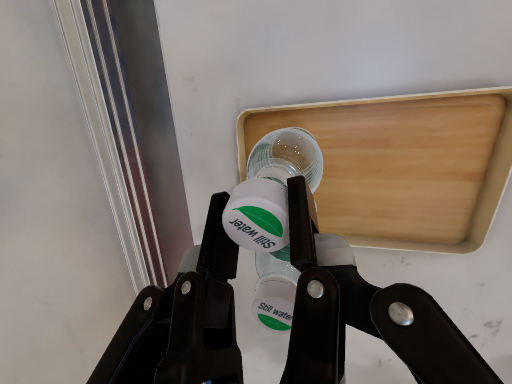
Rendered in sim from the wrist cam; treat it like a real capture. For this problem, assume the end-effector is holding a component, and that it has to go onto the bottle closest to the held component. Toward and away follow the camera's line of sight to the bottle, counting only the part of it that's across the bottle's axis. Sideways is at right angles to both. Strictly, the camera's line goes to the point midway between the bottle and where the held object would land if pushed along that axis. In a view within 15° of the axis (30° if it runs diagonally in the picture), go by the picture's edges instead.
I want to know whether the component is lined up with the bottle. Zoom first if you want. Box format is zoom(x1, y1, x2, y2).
zoom(220, 130, 340, 250)
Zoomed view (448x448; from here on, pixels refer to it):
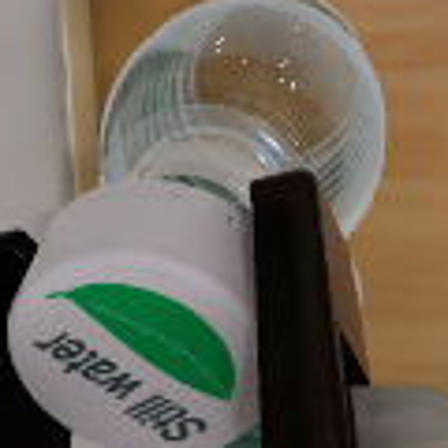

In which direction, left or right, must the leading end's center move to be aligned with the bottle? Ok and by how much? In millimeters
right, 0.6 mm

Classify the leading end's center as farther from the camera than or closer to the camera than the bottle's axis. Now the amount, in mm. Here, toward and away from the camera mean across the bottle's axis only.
farther, 3.8 mm

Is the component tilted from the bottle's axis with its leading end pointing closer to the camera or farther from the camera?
closer

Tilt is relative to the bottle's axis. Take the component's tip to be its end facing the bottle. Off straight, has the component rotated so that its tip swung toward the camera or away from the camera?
Toward the camera

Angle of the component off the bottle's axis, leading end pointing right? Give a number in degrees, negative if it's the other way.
-7

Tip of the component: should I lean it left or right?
Right.
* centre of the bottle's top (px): (182, 253)
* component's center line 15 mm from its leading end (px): (135, 365)
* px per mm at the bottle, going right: 7.4
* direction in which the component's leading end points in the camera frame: [0.22, -0.54, 0.81]
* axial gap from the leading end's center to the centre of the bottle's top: 4.5 mm
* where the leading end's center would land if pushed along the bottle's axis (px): (167, 274)
